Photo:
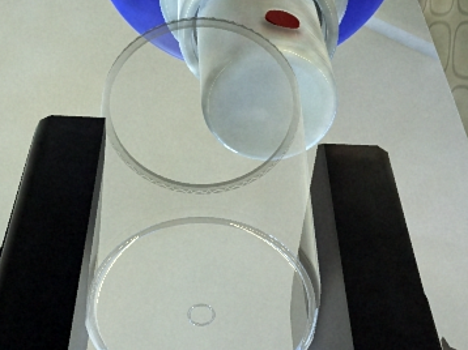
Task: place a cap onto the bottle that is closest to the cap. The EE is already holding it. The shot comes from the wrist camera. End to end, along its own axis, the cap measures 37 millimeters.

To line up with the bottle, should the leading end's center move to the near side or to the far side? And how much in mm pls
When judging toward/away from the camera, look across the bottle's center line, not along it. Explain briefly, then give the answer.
Leading end at (201, 107), bottle at (270, 106)
Gap along the axis ≈ 0.9 mm
Pushed straight on, it lands at (201, 103)
Its miss has a component of 8.2 px to the near side
Scale that way ≈ 7.36 px/mm
Offset = 8.2 / 7.36 = 1.1 mm
Answer: 1.1 mm to the far side
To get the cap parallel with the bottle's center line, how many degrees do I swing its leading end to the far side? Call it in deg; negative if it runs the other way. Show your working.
If it were straight, the cap would be seen about 31° from end-on
It's seen about 29° from end-on
Its back end leans 31 - 29 = 2° to the near side, so its leading end points to the far side
Answer: -2
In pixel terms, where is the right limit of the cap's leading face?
(300, 101)
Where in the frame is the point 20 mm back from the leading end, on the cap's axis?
(201, 204)
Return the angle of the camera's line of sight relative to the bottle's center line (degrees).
31
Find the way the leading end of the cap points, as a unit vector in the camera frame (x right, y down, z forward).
[0.01, -0.44, 0.90]
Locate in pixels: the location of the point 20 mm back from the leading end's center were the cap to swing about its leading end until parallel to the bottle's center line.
(202, 209)
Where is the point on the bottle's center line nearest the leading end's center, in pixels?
(270, 110)
